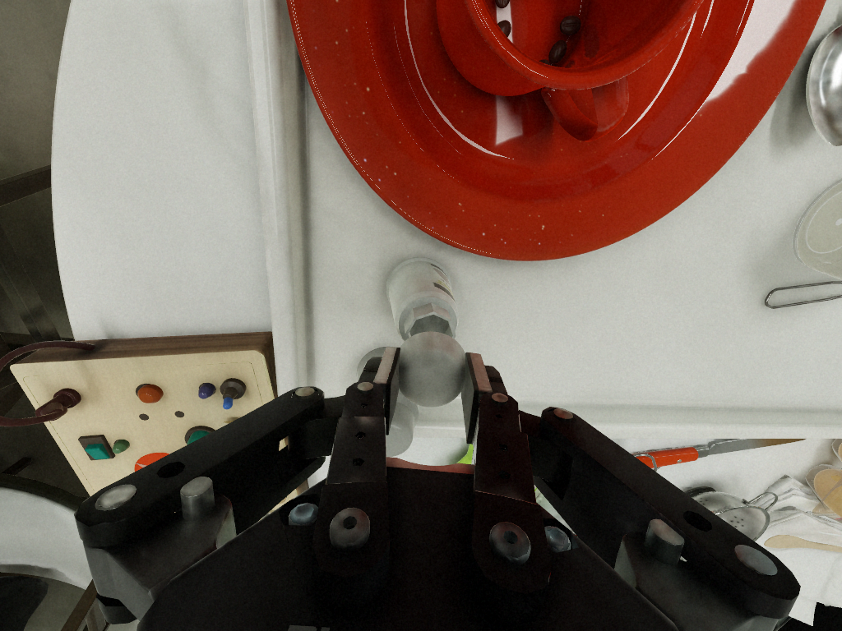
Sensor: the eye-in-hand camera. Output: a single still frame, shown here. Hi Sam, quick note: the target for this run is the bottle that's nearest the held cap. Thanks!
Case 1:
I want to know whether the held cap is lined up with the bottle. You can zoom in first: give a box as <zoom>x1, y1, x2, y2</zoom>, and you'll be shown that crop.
<zoom>350, 270, 490, 410</zoom>
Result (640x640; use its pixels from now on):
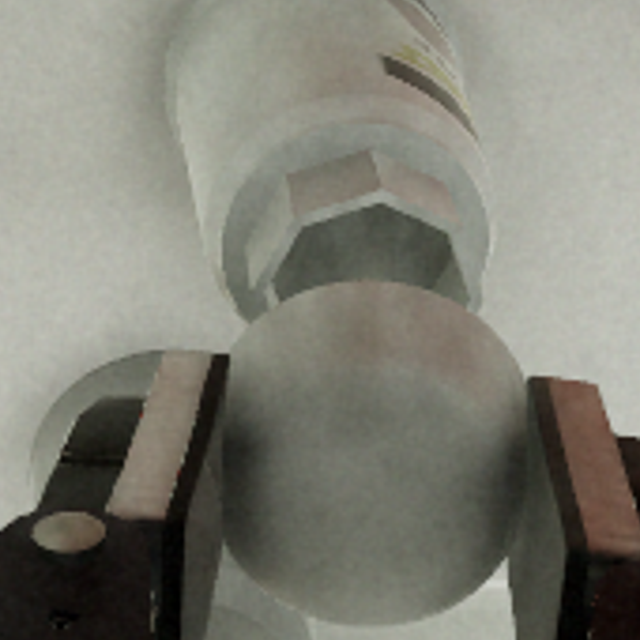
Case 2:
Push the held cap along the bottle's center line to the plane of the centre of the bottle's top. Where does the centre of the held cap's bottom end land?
(344,309)
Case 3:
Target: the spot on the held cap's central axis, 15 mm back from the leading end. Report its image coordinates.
(366,512)
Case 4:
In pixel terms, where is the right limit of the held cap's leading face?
(530,398)
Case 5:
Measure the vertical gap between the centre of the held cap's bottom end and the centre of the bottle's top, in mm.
23.3 mm
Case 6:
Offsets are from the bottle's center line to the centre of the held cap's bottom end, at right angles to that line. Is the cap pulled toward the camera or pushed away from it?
pushed
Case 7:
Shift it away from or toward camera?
Toward
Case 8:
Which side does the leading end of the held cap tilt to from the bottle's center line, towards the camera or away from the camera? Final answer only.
Away
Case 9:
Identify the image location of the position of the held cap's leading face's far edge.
(400,555)
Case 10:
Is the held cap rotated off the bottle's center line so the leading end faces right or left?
Right
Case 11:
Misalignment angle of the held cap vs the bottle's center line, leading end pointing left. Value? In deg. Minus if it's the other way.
-8
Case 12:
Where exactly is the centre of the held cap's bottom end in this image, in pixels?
(370,424)
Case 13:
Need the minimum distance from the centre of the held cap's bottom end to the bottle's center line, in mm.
3.1 mm
